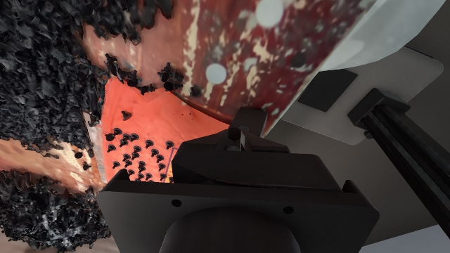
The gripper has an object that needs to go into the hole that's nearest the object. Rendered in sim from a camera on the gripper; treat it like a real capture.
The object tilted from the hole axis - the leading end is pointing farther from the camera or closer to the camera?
farther
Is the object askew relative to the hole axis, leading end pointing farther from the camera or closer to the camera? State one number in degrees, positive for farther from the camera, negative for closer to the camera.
12
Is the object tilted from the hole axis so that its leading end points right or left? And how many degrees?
0 degrees
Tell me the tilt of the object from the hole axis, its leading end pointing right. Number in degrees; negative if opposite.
0
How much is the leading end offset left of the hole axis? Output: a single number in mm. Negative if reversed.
-0.2
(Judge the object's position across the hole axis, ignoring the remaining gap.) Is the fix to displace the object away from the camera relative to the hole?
Yes
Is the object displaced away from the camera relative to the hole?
No
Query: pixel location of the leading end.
x=234, y=141
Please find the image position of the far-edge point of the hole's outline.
x=233, y=146
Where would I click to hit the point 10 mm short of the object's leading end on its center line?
x=234, y=135
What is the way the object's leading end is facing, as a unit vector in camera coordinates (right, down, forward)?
[0.02, 0.64, 0.77]
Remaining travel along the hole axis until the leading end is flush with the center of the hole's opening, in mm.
14.9 mm
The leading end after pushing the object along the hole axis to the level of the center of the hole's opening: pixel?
x=233, y=151
